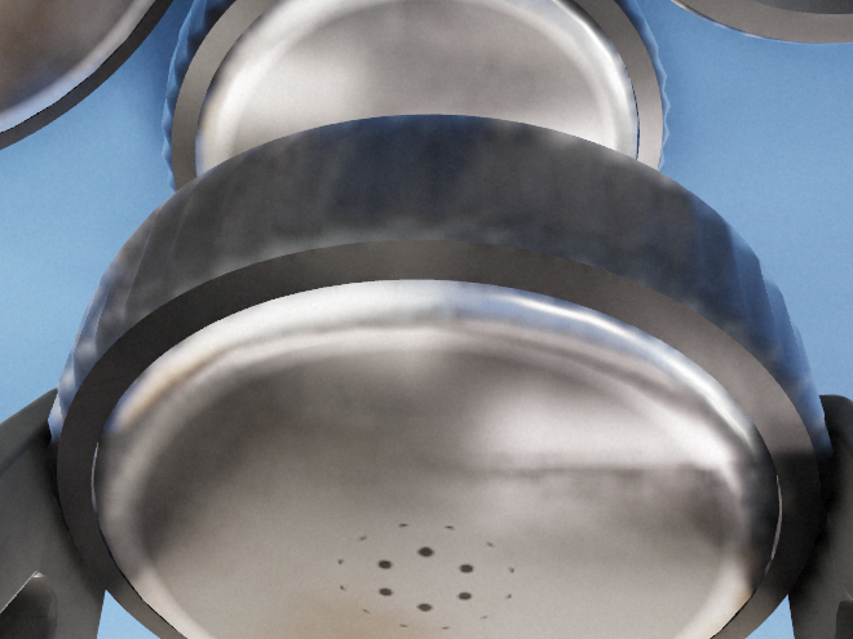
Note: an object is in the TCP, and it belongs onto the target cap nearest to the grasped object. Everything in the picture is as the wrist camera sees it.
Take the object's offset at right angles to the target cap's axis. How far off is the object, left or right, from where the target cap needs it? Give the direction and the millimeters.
1.5 mm left

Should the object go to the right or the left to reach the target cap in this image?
The right

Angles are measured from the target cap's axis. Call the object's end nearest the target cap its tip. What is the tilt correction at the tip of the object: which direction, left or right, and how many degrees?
Left, 6°

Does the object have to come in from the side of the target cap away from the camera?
No

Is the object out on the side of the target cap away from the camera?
No
